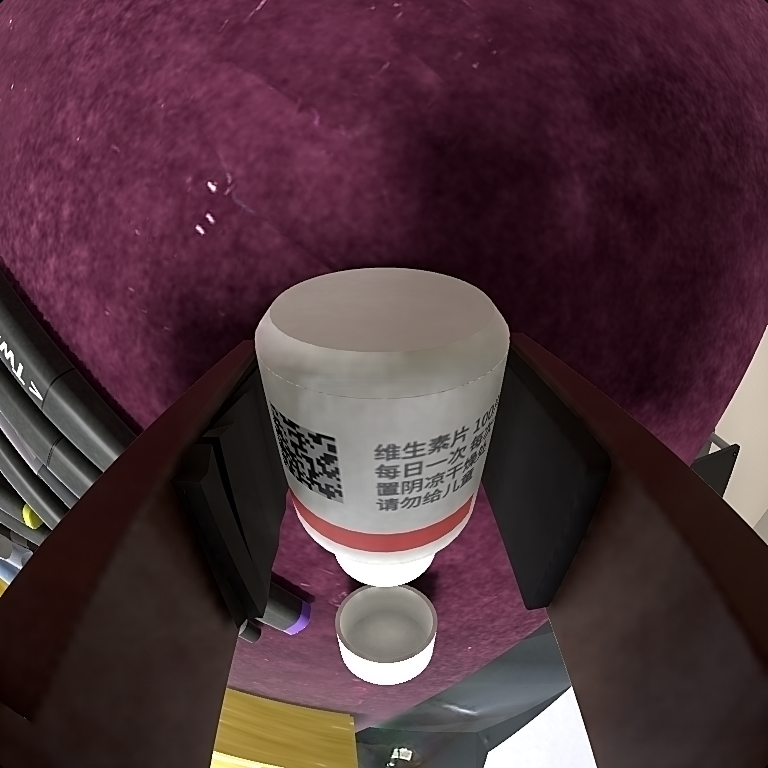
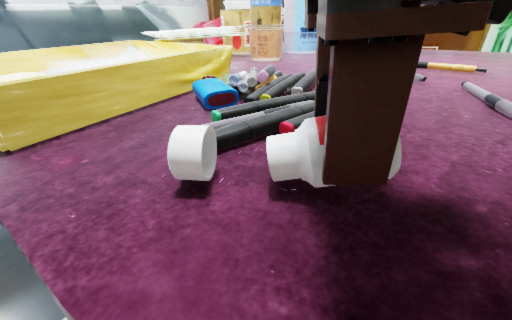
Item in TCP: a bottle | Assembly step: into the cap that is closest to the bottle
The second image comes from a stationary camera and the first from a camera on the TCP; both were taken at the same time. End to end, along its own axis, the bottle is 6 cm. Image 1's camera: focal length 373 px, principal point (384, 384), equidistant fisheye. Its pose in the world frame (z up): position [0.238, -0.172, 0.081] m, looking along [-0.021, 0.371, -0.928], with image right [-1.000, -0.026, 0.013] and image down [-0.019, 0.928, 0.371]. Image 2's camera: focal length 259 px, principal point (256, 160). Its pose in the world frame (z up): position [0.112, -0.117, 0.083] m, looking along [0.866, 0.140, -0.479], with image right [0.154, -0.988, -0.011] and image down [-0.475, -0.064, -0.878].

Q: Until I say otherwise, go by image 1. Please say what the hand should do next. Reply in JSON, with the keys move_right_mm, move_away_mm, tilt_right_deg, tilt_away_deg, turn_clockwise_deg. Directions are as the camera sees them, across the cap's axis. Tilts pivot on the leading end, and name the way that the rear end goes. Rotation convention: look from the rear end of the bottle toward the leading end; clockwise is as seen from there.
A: {"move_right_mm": -0.1, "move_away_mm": -1.7, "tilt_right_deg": 0, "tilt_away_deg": 12, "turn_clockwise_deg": 0}
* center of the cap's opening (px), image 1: (386, 619)
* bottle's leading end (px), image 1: (385, 541)
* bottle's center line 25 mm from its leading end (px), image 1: (384, 472)
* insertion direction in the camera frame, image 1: [0.02, 0.93, 0.37]
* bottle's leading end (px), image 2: (271, 158)
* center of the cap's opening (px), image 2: (209, 153)
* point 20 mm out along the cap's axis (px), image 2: (245, 154)
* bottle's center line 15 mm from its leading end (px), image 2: (298, 154)
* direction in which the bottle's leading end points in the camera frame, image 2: [-0.97, 0.14, 0.21]
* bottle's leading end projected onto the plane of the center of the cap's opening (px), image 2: (210, 156)
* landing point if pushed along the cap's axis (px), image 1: (386, 615)

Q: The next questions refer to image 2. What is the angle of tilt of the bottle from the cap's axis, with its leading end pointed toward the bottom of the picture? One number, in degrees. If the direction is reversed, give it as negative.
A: 10.5

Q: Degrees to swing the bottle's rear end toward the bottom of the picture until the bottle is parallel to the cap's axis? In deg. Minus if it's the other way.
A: 10.5
